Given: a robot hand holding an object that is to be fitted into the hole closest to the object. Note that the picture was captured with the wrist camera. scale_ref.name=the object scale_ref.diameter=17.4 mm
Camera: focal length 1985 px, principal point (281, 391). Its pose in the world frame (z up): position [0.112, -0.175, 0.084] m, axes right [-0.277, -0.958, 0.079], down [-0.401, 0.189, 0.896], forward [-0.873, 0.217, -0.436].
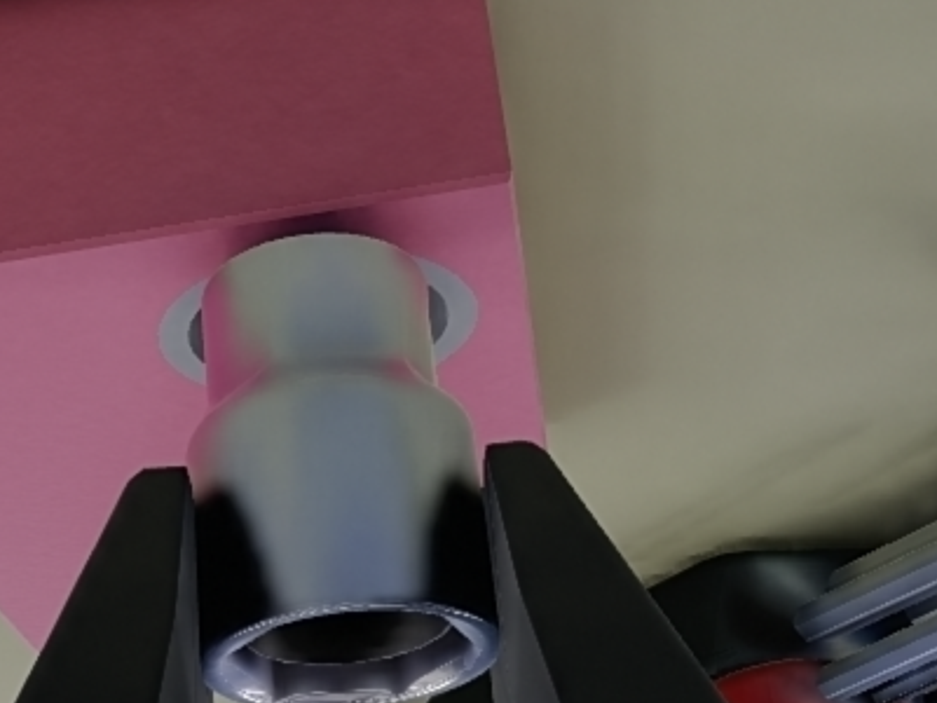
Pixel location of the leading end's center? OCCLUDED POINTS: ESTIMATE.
(313, 293)
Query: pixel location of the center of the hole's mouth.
(318, 329)
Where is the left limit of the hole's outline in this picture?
(188, 341)
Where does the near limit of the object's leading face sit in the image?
(307, 231)
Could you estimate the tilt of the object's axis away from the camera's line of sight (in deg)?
59 degrees
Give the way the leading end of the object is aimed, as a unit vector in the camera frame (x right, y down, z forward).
[-0.08, -0.88, 0.47]
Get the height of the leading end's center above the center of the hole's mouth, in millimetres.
4 mm
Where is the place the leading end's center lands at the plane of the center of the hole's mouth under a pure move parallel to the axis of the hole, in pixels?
(308, 243)
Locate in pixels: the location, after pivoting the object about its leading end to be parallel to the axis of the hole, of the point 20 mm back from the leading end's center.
(342, 591)
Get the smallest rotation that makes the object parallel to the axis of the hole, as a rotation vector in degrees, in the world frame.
[-1, -2, 0]
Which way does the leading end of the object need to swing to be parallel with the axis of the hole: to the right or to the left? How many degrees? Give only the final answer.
0 degrees
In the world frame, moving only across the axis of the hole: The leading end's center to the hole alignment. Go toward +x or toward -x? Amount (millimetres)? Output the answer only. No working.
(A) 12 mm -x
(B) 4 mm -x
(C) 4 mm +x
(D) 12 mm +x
A
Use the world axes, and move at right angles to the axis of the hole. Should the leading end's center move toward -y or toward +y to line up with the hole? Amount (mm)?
+y, 2 mm
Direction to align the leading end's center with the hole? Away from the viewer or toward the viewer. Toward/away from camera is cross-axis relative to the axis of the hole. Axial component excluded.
away
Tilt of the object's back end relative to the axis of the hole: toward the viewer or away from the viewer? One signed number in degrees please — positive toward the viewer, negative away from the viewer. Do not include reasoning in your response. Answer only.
+2
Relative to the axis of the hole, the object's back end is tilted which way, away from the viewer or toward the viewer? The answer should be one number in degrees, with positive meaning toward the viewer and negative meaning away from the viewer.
+2
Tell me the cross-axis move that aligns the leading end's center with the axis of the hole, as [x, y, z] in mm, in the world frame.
[-11.6, 2.5, 0.0]
